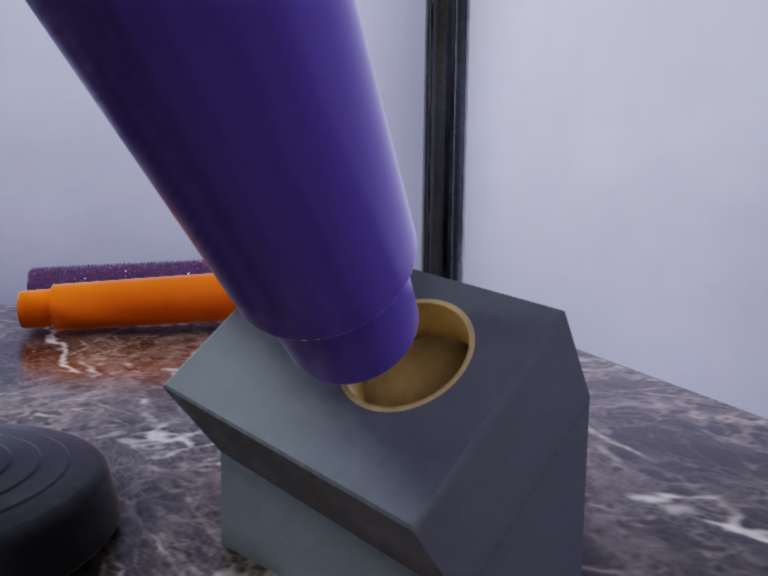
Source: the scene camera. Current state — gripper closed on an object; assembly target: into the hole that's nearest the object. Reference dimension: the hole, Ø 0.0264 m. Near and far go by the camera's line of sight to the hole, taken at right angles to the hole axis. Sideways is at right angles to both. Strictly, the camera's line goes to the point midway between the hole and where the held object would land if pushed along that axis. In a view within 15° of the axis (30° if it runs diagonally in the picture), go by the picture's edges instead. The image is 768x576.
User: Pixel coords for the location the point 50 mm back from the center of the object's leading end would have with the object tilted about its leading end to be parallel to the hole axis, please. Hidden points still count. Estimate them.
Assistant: (216, 91)

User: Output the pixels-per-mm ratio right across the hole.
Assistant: 5.0

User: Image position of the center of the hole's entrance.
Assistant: (405, 352)

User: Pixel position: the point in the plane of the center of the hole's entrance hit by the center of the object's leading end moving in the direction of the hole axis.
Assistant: (384, 380)

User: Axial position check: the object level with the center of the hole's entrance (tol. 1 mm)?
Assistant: No

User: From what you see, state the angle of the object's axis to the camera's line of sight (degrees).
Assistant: 36 degrees

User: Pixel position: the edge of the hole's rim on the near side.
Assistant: (430, 395)

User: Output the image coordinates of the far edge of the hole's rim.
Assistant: (382, 314)

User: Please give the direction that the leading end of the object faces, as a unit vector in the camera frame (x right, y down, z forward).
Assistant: [0.21, 0.57, 0.79]

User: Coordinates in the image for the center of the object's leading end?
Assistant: (353, 327)

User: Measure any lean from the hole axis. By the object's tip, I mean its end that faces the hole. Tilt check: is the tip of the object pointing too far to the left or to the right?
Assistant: left

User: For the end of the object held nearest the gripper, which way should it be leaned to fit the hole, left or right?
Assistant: left

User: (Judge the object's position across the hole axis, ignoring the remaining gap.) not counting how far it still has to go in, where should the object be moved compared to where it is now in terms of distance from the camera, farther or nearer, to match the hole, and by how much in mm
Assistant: farther, 4 mm

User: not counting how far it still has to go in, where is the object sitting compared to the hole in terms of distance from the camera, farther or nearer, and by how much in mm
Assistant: nearer, 4 mm

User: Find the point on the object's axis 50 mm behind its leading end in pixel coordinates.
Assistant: (259, 119)

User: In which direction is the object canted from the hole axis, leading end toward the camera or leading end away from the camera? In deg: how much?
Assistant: Away, 13 degrees

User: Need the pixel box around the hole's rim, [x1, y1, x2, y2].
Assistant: [343, 303, 468, 406]
